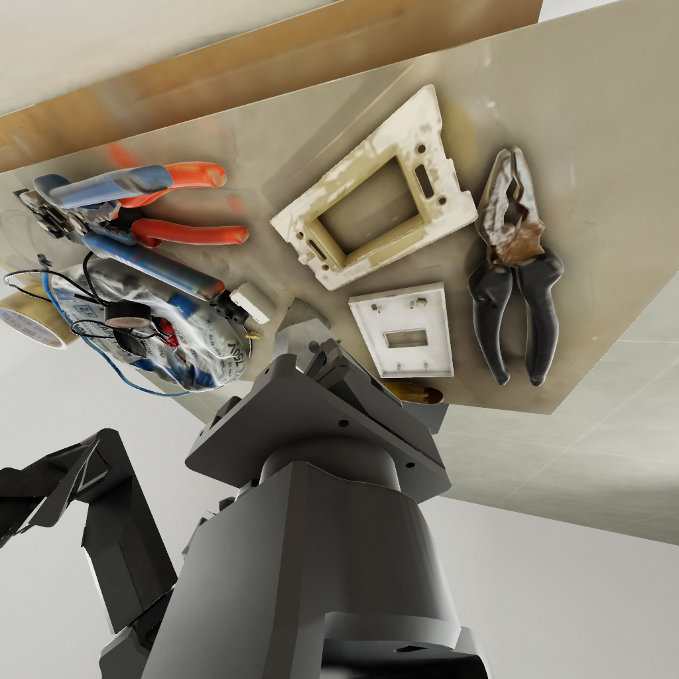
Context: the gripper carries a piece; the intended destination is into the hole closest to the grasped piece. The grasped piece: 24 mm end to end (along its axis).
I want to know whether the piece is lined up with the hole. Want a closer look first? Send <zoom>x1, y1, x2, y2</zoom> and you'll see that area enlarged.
<zoom>280, 300, 380, 400</zoom>
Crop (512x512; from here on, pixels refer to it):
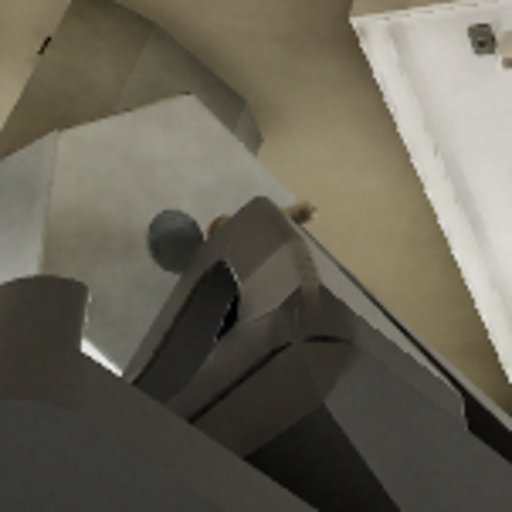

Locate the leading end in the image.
(220, 236)

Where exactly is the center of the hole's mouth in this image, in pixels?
(175, 241)

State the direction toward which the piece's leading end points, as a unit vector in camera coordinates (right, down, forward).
[-0.59, 0.18, 0.79]

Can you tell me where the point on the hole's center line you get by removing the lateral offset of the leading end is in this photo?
(206, 231)

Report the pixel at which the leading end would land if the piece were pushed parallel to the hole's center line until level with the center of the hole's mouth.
(190, 246)

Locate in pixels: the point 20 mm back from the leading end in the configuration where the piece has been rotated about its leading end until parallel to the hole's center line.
(293, 213)

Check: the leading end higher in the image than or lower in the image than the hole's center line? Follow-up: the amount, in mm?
Lower, 1.6 mm

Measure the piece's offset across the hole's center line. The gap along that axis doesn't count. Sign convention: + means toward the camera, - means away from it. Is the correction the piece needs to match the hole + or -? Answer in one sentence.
The correction is +.

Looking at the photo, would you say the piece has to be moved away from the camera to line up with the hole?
No
